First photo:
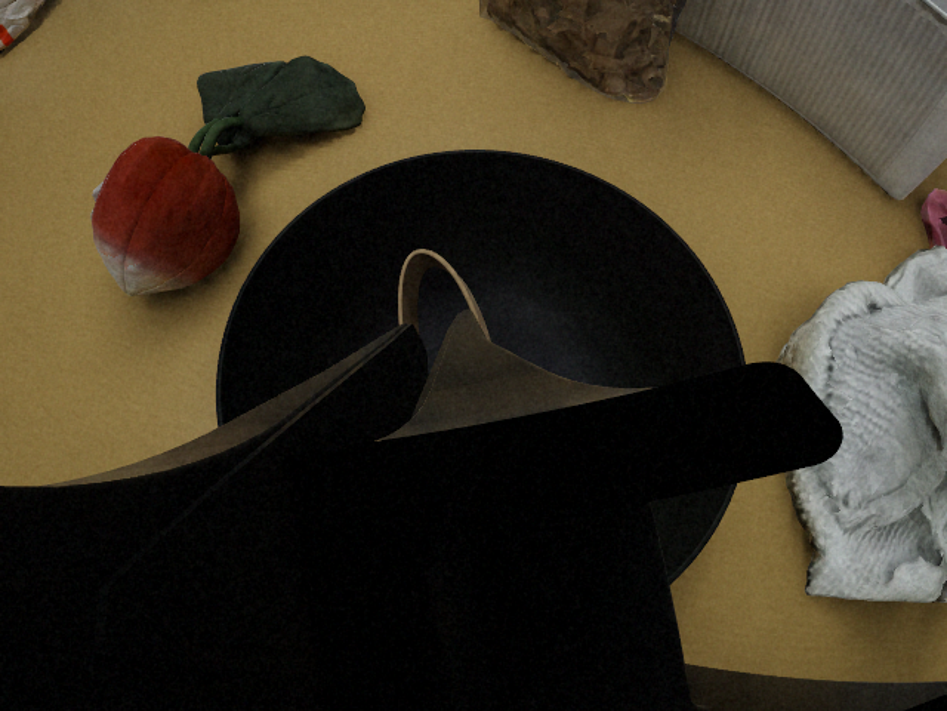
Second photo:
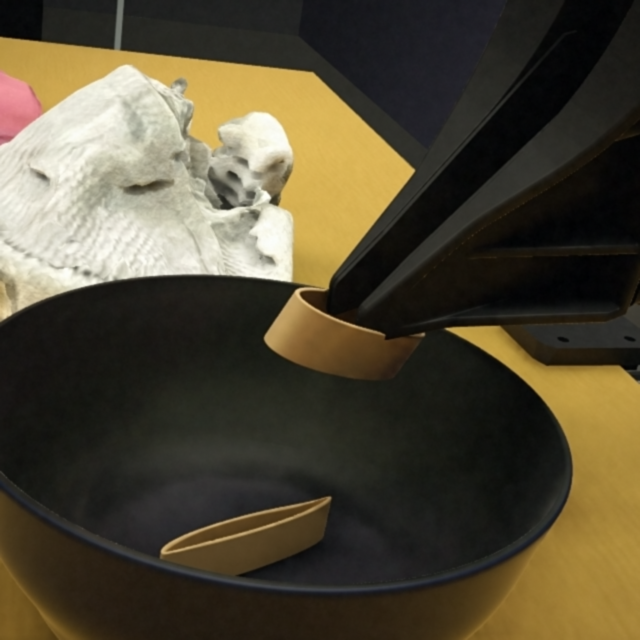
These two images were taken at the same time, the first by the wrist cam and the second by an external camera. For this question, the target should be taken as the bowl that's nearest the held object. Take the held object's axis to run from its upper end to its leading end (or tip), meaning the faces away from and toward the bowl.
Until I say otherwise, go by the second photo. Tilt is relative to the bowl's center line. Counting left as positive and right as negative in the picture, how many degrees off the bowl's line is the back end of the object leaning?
-24°
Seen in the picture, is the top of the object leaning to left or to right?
right
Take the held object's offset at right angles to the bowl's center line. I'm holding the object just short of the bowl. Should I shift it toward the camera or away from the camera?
I should shift it away from the camera.
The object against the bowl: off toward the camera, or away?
toward the camera
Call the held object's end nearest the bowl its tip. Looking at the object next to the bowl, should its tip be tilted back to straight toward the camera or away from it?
Its tip should be tilted back away from the camera.
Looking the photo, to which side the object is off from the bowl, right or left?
Right
